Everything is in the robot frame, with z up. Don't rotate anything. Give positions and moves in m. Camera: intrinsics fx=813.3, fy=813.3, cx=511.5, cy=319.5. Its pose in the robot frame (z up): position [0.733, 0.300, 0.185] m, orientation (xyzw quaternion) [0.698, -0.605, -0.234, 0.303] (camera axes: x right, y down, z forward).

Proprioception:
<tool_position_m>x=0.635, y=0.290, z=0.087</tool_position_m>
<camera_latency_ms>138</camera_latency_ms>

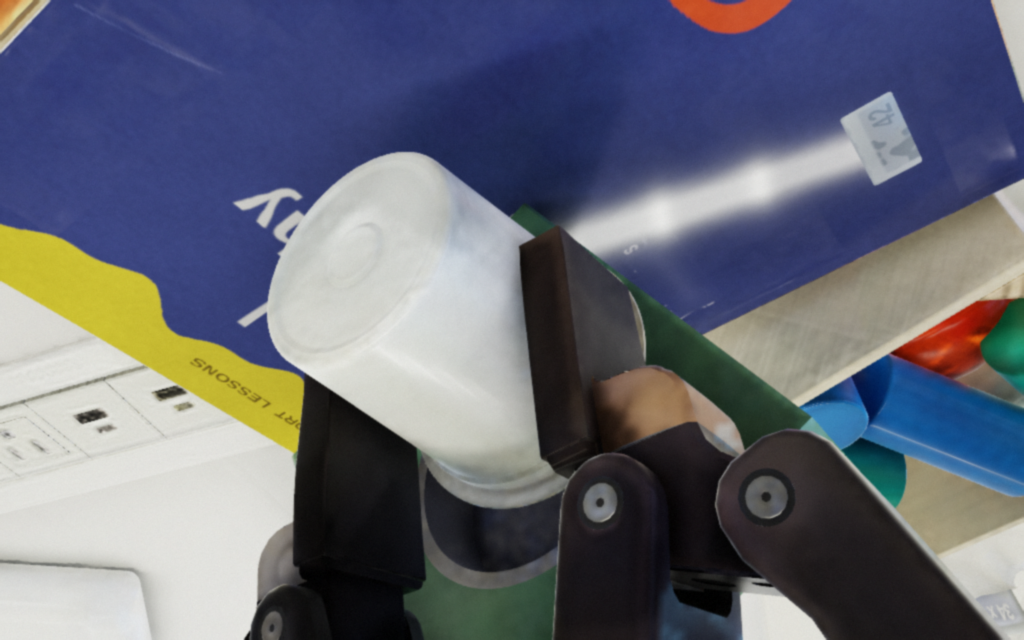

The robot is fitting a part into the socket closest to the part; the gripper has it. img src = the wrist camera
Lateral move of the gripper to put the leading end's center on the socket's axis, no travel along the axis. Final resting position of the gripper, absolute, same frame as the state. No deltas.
x=0.627, y=0.298, z=0.090
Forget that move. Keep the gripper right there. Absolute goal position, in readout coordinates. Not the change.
x=0.635, y=0.290, z=0.087
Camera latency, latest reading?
138 ms
